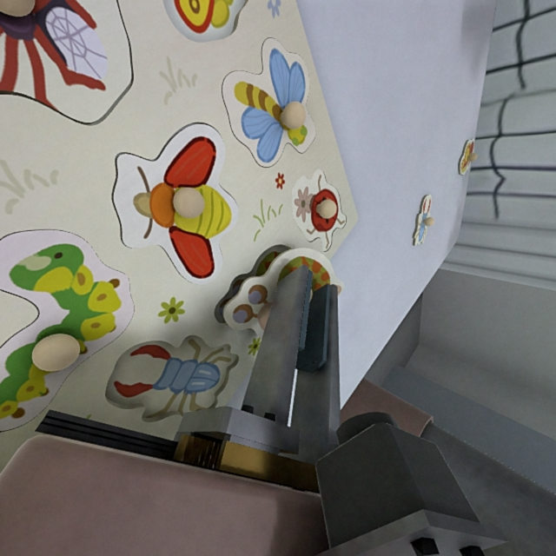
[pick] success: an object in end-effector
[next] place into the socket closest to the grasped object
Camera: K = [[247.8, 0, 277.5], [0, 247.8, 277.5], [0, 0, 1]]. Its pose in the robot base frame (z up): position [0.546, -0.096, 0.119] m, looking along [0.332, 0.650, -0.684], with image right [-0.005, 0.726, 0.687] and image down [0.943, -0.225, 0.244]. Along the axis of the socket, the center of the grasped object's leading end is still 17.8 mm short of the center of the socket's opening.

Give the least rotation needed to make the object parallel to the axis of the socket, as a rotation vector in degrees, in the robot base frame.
[-23, 10, 0]
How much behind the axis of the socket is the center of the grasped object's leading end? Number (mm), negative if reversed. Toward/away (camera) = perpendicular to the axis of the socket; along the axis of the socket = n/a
-0.5
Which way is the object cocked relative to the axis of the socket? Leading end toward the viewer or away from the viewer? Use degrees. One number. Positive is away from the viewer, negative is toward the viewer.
24.5
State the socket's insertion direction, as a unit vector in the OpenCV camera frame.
[-0.69, -0.24, 0.68]
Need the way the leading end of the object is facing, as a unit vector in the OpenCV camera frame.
[-0.34, -0.15, 0.93]
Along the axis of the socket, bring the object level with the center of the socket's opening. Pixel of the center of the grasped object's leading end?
[266, 289]
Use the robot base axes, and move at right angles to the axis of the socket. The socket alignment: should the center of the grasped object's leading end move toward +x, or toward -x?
+x
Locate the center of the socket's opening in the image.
[266, 291]
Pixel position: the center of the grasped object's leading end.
[286, 298]
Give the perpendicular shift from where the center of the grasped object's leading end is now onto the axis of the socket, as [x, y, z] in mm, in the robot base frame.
[1.2, -0.2, 0.0]
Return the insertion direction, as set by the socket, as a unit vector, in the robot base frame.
[0.00, 0.00, -1.00]
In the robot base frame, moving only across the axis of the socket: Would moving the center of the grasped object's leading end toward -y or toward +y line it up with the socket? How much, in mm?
0.2 mm -y
